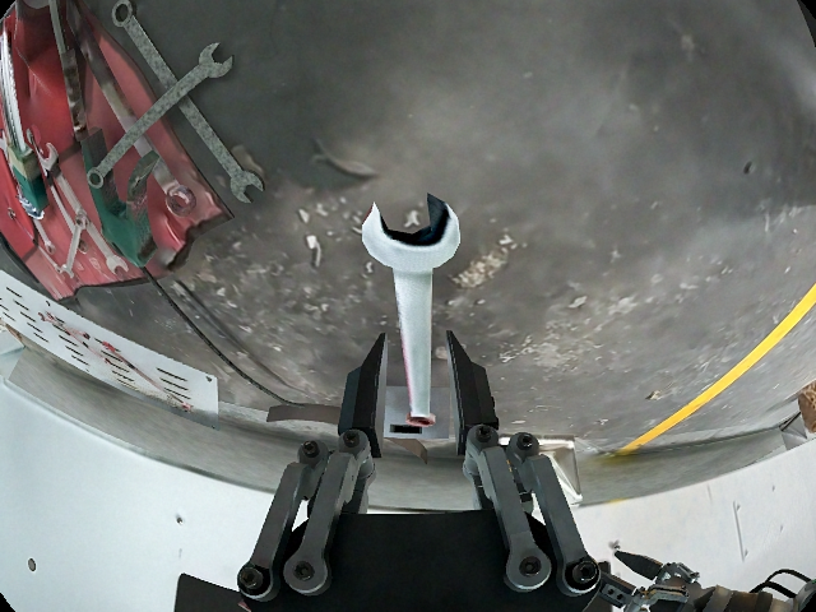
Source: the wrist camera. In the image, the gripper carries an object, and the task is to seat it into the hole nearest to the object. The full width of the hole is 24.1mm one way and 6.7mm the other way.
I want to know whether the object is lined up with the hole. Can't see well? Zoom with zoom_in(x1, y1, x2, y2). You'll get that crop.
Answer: zoom_in(360, 350, 490, 480)
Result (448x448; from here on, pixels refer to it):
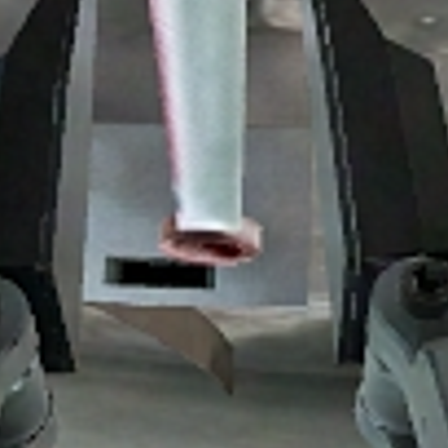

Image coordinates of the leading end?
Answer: [211, 252]

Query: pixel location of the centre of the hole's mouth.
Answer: [159, 273]

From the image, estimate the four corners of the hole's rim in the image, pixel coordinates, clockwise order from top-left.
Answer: [112, 257], [207, 261], [206, 287], [111, 283]

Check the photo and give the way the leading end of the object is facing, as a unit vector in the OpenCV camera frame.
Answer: [0.05, 0.59, 0.81]

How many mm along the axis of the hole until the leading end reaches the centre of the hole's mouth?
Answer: Unclear when looking along the axis: about 0 to 24 mm. A side view would help.

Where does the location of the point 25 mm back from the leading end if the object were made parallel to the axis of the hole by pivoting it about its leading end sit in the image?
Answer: [205, 246]

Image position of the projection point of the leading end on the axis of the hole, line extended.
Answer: [154, 271]

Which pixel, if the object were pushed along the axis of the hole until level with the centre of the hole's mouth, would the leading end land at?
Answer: [213, 254]

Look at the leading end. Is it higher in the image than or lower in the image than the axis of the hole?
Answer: Higher

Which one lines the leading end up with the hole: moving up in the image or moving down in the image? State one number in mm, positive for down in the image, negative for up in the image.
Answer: 5

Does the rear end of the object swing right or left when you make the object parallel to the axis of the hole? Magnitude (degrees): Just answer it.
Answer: 1.6° left

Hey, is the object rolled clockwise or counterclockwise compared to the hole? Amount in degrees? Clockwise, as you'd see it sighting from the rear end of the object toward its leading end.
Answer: 0.7° clockwise

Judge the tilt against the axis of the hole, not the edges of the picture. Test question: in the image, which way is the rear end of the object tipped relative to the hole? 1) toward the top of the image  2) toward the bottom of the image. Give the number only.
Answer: 1
